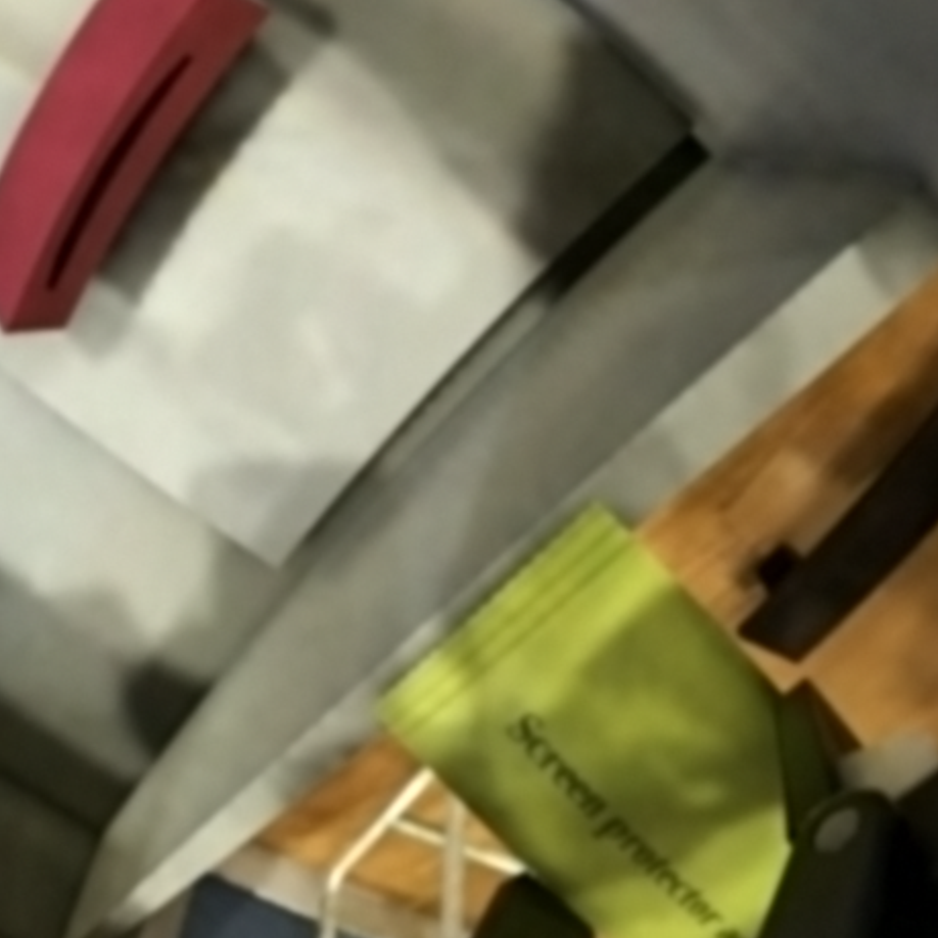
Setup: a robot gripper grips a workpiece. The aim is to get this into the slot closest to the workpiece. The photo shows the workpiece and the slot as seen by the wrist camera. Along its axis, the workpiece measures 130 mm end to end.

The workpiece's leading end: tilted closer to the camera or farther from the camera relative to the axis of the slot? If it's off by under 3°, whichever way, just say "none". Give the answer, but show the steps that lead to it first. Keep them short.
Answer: If it were straight, the workpiece would be seen about 93° from end-on
It's seen about 91° from end-on
Its tail end leans 93 - 91 = 2° closer to the camera, so its leading end points farther from the camera
=> none
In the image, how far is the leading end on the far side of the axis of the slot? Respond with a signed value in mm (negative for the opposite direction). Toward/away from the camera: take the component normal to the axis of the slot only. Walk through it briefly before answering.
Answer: Leading end at x=467, y=617, slot at x=105, y=176
Gap along the axis ≈ 118.8 mm
Pushed straight in, it lands at x=104, y=176
Its miss has a component of 0.3 px closer to the camera
Scale that way ≈ 3.09 px/mm
Offset = 0.3 / 3.09 = 0.1 mm
=> -0.1
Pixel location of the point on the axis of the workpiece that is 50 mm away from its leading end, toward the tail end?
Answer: x=667, y=822
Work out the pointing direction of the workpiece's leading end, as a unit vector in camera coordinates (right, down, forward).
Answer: [-0.69, -0.73, -0.01]
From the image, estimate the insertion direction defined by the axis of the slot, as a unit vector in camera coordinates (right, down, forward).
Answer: [-0.65, -0.76, -0.04]
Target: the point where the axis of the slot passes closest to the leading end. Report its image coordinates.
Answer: x=467, y=617
